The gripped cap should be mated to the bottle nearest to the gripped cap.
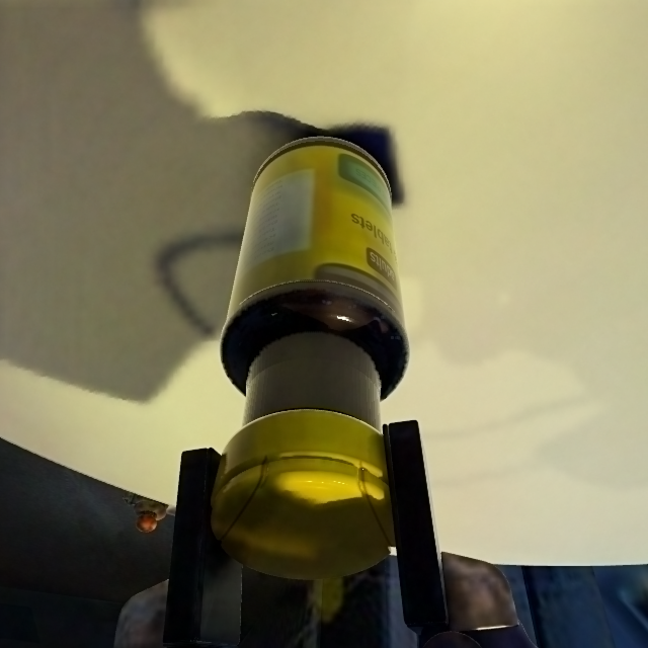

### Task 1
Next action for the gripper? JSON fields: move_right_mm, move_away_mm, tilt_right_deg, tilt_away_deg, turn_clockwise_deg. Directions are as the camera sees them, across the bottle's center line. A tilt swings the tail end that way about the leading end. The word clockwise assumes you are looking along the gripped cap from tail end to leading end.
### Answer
{"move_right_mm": 0.1, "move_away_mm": -2.1, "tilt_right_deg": -1, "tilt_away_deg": 7, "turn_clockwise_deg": 0}
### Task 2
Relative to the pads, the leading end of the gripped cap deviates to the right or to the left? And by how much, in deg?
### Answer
Left, 1°
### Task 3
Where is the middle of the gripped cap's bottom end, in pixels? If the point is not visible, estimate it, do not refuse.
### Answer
(309,469)
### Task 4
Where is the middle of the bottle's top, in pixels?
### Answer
(310,450)
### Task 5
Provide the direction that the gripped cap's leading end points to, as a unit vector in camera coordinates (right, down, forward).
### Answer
[0.01, -0.62, 0.78]
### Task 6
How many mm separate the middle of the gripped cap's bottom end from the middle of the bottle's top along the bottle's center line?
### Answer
3.7 mm
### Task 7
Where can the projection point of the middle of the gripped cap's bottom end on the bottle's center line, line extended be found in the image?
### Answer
(310,465)
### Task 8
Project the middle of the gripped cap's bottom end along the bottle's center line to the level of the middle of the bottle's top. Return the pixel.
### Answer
(310,455)
